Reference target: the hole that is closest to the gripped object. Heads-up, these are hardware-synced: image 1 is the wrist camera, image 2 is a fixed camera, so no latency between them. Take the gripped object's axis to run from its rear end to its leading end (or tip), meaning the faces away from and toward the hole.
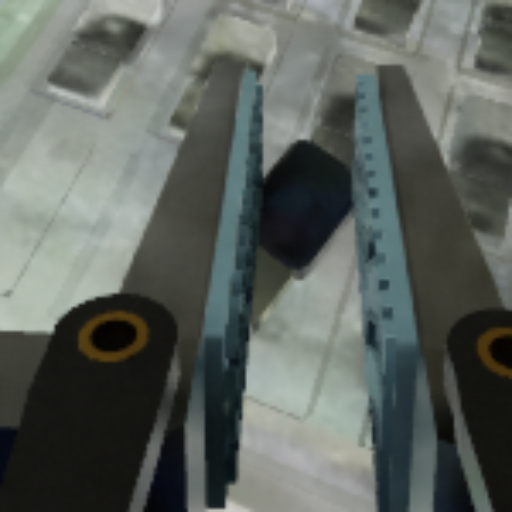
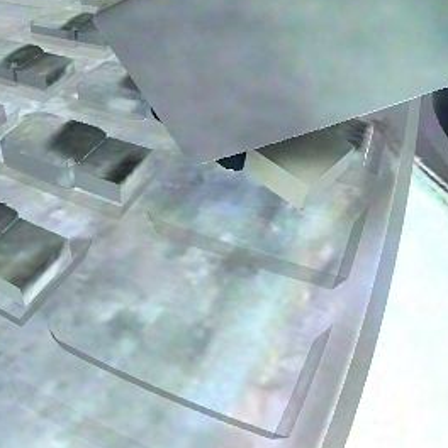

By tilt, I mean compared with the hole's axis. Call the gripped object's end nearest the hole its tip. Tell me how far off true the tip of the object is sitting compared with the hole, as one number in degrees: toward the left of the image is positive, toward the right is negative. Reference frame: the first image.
-3.6°

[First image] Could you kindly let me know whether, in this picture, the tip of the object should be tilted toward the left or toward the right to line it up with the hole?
The tip should be tilted toward the left.

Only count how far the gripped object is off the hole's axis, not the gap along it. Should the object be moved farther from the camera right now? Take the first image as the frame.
No

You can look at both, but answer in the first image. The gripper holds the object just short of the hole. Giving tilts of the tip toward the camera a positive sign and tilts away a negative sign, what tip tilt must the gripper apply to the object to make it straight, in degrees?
+7.0°

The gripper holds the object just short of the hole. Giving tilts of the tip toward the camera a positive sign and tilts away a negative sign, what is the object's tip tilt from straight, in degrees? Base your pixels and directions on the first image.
-7.0°

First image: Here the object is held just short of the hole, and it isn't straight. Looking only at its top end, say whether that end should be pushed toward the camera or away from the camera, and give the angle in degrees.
Away from the camera, 7.0°

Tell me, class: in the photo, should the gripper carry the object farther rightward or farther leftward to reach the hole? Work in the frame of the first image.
It should carry it farther rightward.

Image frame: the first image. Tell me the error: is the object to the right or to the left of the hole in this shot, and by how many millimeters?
To the left, 2.2 millimeters

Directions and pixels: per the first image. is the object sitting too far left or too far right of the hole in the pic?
too far left

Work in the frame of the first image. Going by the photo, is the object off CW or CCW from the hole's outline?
It's off 19.0° CW.

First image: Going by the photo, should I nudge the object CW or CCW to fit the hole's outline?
Nudge it 19.0° CCW.

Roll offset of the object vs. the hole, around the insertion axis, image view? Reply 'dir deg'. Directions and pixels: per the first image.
cw 19.0
